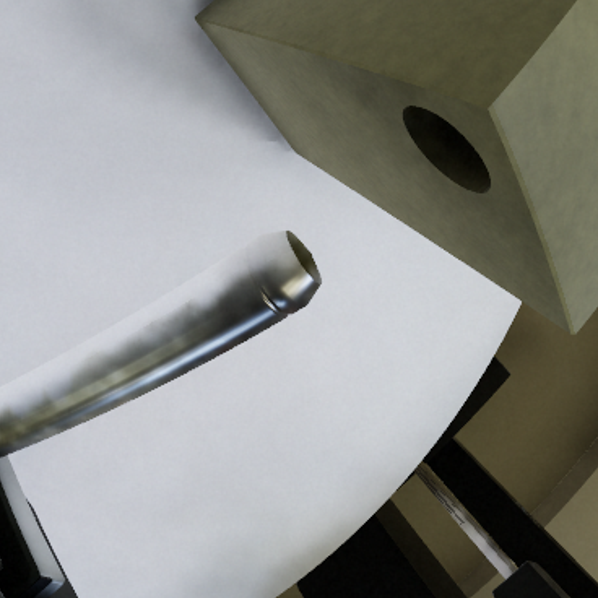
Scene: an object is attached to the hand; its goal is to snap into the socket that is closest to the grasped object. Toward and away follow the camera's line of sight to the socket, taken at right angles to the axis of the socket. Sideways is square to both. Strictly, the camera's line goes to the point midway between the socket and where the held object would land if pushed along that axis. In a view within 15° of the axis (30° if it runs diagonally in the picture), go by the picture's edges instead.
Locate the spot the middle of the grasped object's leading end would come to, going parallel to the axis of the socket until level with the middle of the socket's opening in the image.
(430, 134)
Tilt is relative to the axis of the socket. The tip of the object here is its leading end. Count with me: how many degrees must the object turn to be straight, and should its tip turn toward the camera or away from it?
12 degrees, away from the camera.
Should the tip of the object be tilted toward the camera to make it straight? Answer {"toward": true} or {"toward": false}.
{"toward": false}
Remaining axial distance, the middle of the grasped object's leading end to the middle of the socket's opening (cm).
2.2 cm
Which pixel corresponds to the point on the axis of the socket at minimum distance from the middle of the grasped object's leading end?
(326, 268)
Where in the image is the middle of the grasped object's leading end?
(310, 251)
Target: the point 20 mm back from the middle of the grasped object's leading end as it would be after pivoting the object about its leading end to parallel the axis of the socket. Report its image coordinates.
(188, 356)
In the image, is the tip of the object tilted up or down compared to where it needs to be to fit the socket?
down
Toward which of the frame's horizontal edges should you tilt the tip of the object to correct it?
Toward the top edge
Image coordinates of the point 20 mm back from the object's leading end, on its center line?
(183, 334)
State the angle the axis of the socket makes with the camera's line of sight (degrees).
70
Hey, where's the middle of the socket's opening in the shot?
(445, 150)
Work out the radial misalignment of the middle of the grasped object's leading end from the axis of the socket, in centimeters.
0.3
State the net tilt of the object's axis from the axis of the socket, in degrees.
15
